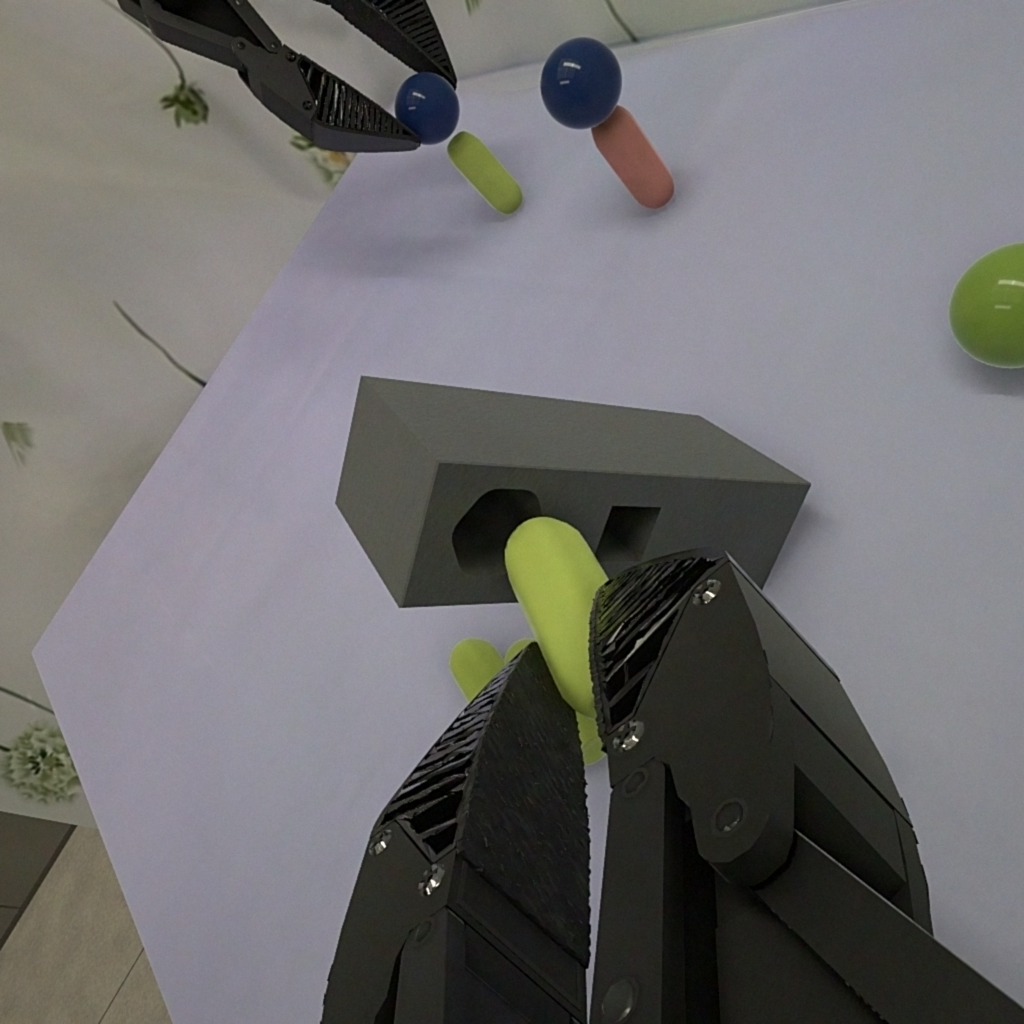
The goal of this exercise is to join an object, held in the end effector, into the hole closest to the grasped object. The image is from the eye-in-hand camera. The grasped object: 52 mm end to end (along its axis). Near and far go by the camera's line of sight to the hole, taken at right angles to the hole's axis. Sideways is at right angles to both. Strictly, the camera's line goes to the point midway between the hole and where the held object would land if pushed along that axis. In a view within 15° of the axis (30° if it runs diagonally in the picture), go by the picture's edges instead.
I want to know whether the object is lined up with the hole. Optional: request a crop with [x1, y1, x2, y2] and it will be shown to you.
[360, 430, 700, 770]
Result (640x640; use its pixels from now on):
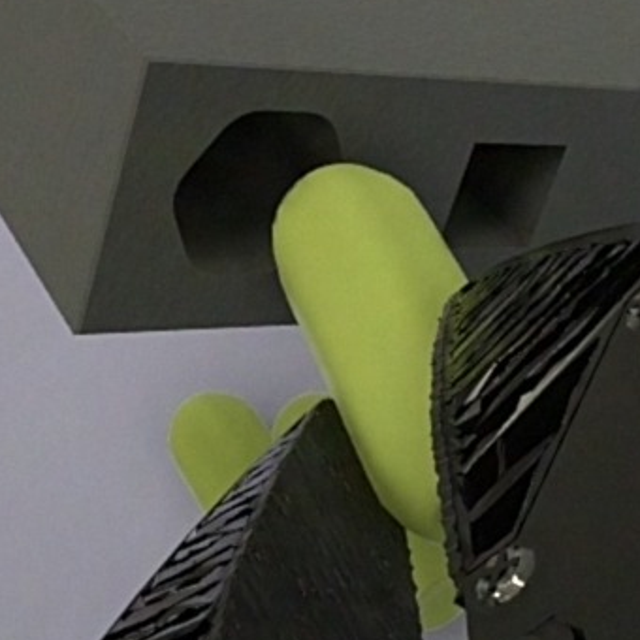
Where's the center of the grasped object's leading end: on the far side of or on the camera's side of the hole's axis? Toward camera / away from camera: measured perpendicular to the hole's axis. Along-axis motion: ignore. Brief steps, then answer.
Leading end at [328, 204], hole at [262, 194]
Gap along the axis ≈ 3.1 mm
Pushed straight in, it lands at [317, 192]
Its miss has a component of 36.1 px away from the camera
Scale that way ≈ 5.66 px/mm
Offset = 36.1 / 5.66 = 6.4 mm
Answer: far side
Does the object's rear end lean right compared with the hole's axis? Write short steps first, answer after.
Leading end at [328, 204]
30 mm back along its center line: [411, 361]
If it were straight, that would be at [452, 334]
The difference has a component of 49.1 px left
At about 8.68 px/mm, that's 49.1 / 8.68 = 5.7 mm
Its rear end leans asin(5.7 / 30) = 11° that way, so its leading end points right
Answer: no
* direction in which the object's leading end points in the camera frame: [-0.29, -0.58, 0.76]
